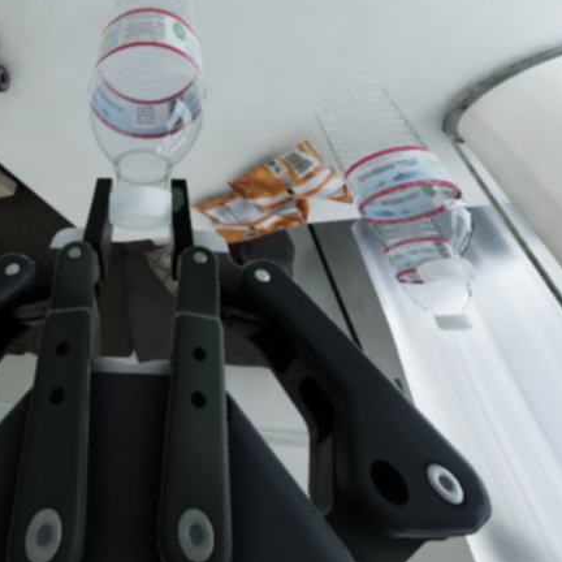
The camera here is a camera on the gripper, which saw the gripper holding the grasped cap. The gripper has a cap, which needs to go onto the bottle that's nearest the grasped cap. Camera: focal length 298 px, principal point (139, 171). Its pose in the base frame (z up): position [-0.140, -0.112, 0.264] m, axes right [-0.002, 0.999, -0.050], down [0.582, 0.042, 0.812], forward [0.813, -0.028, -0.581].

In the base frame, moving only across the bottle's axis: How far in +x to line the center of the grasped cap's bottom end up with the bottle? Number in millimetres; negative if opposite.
-2.3
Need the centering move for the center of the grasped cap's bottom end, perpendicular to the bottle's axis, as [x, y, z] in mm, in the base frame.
[-2.3, 0.0, 0.0]
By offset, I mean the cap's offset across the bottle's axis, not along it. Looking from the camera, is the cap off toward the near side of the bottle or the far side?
Far side
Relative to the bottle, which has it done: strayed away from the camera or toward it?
away
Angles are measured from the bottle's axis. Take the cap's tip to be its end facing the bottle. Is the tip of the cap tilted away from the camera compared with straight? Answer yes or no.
no
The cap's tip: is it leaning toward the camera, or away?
toward
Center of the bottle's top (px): (141, 188)
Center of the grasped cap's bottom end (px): (141, 197)
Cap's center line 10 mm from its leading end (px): (140, 219)
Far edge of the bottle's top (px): (141, 201)
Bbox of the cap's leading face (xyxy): [109, 185, 174, 207]
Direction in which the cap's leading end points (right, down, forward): [0.04, -0.91, 0.41]
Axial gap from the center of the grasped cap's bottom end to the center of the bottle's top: 3.3 mm
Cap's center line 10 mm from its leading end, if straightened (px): (140, 218)
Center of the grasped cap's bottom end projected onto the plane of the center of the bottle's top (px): (141, 191)
